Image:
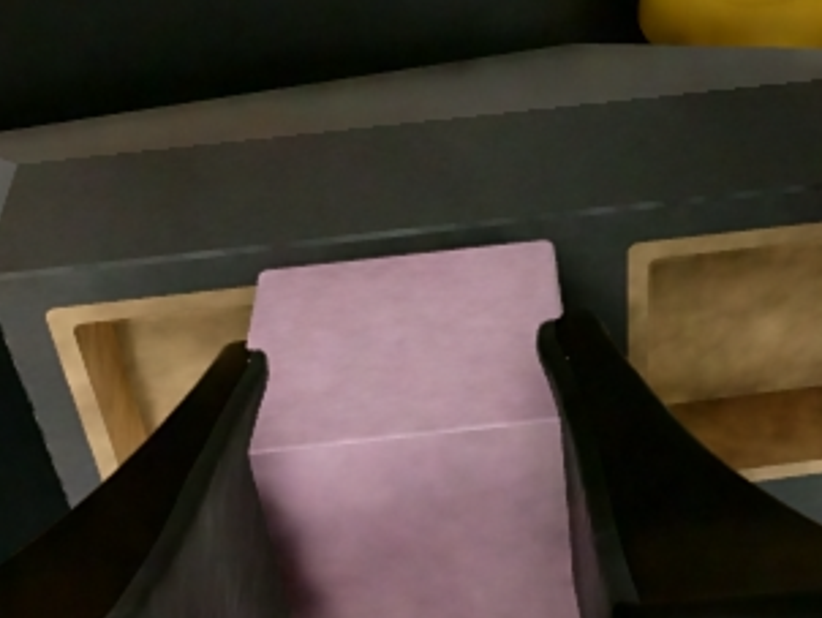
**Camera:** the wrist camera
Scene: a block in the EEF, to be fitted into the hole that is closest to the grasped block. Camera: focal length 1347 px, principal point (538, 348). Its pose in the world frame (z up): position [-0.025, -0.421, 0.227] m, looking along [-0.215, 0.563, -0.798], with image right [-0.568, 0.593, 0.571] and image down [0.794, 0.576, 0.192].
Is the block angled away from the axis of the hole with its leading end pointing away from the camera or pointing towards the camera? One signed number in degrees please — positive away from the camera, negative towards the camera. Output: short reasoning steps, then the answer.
Leading end at (424, 368)
30 mm back along its center line: (424, 539)
If it were straight, that would be at (439, 545)
The difference has a component of 5.9 px towards the camera
At about 6.39 px/mm, that's 5.9 / 6.39 = 0.9 mm
Its rear end leans asin(0.9 / 30) = 2° that way, so its leading end points away from the camera
So: 2
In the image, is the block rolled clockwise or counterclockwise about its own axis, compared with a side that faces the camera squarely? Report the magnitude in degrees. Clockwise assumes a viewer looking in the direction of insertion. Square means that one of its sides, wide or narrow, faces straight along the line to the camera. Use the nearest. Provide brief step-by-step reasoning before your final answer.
Across its leading end, its midline runs from (285, 383) to (563, 353)
Square to the camera, that would run from (282, 368) to (563, 368)
So it's rolled about 8° counterclockwise
So: counterclockwise, 8 degrees
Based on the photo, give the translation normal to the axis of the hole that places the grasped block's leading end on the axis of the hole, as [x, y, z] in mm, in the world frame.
[18.3, -5.7, -13.5]
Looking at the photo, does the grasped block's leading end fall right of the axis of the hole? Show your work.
Leading end at (424, 368), hole at (260, 424)
Gap along the axis ≈ 2.1 mm
Pushed straight in, it lands at (423, 357)
Its miss has a component of 164.2 px right
Scale that way ≈ 7.89 px/mm
Offset = 164.2 / 7.89 = 20.8 mm
So: yes
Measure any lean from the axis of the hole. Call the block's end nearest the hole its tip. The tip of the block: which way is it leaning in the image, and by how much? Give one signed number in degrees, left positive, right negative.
-3°
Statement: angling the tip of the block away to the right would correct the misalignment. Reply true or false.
false
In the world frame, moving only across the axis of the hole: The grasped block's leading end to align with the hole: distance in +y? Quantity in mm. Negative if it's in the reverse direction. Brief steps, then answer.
Move right ≈ -20.8 mm, along [-0.60, 0.66, 0.45]
Move away from the camera ≈ 10.8 mm, along [0.53, 0.75, -0.39]
y: -20.8 × 0.66 + 10.8 × 0.75 = -5.6 mm
So: -5.6
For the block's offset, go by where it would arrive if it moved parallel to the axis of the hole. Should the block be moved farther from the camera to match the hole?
Yes
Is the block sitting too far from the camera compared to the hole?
No
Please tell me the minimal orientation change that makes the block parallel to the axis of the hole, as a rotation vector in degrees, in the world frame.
[-3, -1, 2]
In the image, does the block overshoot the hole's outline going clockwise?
No.
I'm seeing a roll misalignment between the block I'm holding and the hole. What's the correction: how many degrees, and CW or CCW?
2° CW
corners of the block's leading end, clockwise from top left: (255, 268), (552, 235), (573, 455), (311, 485)
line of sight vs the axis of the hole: 42 degrees
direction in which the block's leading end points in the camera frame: [-0.07, -0.60, 0.80]
